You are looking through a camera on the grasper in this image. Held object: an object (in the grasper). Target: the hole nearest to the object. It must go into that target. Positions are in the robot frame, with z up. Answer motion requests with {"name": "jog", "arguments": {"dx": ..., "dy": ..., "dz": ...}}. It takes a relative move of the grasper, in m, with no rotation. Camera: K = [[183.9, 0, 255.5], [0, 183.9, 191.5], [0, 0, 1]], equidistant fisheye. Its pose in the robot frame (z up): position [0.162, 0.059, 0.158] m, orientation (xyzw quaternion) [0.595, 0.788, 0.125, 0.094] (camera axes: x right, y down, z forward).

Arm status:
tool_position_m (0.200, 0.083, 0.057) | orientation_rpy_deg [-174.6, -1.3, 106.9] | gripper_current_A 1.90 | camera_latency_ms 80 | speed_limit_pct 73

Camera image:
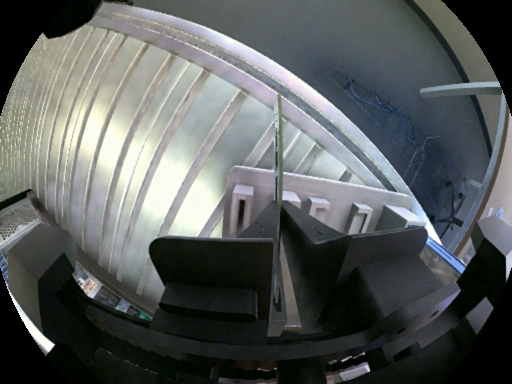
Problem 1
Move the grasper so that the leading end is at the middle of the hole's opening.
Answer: {"name": "jog", "arguments": {"dx": 0.007, "dy": 0.004, "dz": 0.000}}

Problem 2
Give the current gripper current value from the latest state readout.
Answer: 1.90 A
